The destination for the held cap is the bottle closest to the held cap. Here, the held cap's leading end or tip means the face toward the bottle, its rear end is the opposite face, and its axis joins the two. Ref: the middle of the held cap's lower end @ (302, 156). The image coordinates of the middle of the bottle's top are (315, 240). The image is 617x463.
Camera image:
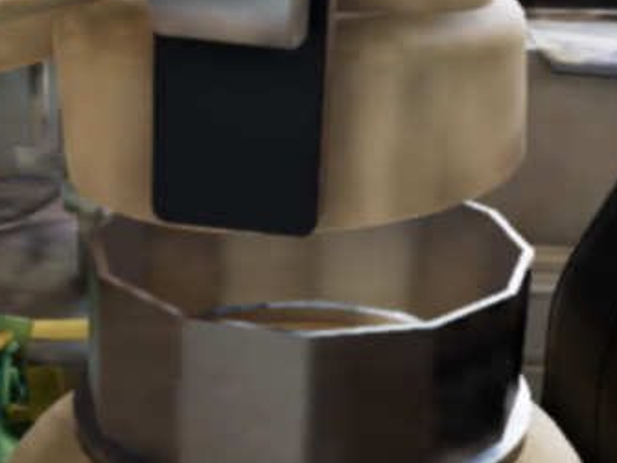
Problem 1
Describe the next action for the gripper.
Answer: Swing the held cap's rear end 5° right, pivoting on its leading end. Shift the held cap 3 mm right and 21 mm to the near side. Then slide it straight on.

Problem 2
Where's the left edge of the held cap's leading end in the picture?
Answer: (71, 164)

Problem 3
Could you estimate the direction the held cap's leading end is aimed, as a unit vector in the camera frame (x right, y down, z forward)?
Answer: [-0.01, 0.95, 0.32]

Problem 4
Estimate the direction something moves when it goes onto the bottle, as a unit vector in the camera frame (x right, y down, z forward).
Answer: [-0.10, 0.94, 0.32]

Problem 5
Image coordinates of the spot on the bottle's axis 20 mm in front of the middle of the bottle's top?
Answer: (321, 108)

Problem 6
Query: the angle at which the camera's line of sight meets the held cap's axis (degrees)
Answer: 72°

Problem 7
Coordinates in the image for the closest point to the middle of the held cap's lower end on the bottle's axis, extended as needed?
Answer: (317, 204)

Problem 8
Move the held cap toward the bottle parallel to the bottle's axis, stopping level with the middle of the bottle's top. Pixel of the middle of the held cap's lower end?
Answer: (301, 189)
